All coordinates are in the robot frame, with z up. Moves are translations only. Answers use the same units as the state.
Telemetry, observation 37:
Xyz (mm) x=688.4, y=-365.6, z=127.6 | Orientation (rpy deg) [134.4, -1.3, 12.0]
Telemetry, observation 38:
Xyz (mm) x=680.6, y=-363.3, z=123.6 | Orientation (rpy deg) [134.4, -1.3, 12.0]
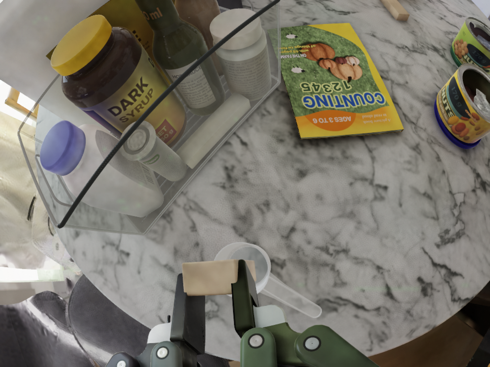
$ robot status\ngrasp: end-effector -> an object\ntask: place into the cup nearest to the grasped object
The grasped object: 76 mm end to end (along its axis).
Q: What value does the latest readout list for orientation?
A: [134.4, -1.3, 12.0]
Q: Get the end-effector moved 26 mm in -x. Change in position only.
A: x=-26.0, y=0.0, z=0.0
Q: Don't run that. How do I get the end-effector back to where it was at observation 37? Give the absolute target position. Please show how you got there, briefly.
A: Now at x=680.6, y=-363.3, z=123.6
Move by x=7.8, y=-2.3, z=4.0
x: 680.6 + 7.8 = 688.4
y: -363.3 - 2.3 = -365.6
z: 123.6 + 4.0 = 127.6
Final answer: x=688.4, y=-365.6, z=127.6
